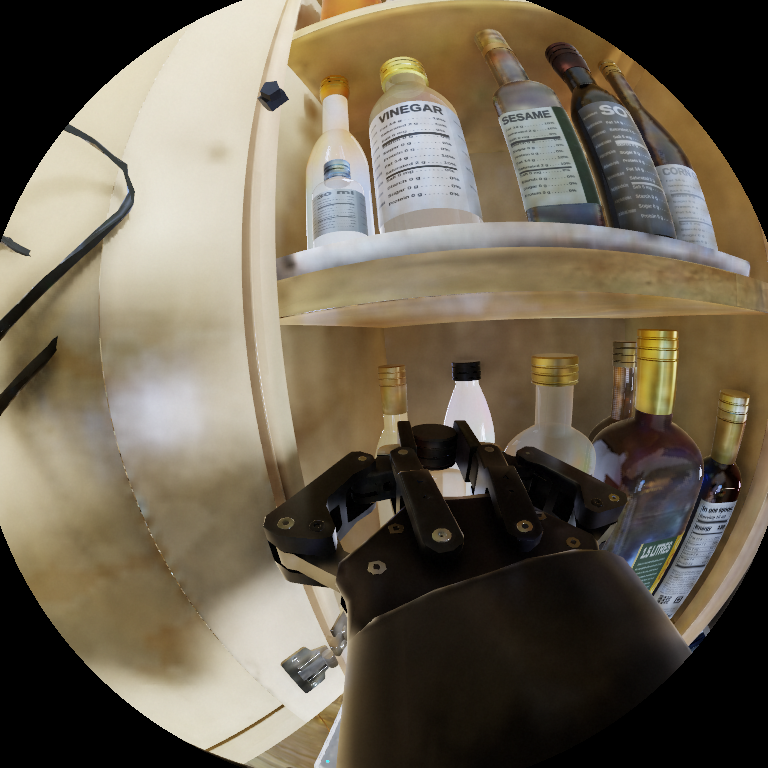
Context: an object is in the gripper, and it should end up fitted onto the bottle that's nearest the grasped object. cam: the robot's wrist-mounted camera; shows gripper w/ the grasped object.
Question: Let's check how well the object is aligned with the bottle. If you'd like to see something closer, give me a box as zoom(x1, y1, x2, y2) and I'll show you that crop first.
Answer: zoom(380, 380, 500, 500)
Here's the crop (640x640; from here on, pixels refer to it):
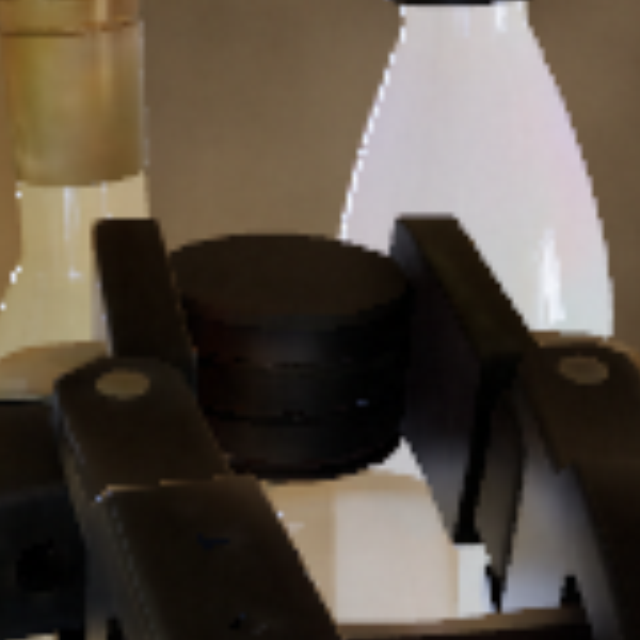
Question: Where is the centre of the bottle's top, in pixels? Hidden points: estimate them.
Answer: (354, 517)
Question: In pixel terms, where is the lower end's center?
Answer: (274, 425)
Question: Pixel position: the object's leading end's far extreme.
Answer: (276, 374)
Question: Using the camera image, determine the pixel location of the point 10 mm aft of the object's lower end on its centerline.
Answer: (279, 345)
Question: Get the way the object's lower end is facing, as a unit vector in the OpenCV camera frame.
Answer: [0.00, 0.98, 0.18]
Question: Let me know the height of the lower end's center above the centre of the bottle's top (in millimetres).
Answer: 12.3
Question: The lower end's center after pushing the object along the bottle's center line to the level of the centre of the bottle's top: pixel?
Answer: (277, 519)
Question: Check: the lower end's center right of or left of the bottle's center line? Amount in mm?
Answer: 9.0 mm left
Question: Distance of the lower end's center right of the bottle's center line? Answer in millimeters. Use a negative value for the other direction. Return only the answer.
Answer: -9.0
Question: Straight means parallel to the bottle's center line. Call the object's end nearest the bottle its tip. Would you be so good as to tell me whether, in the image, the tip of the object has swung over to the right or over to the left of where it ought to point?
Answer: It has swung 5° over to the left.
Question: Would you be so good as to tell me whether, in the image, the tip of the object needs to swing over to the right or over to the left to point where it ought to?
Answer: It needs to swing 5° over to the right.
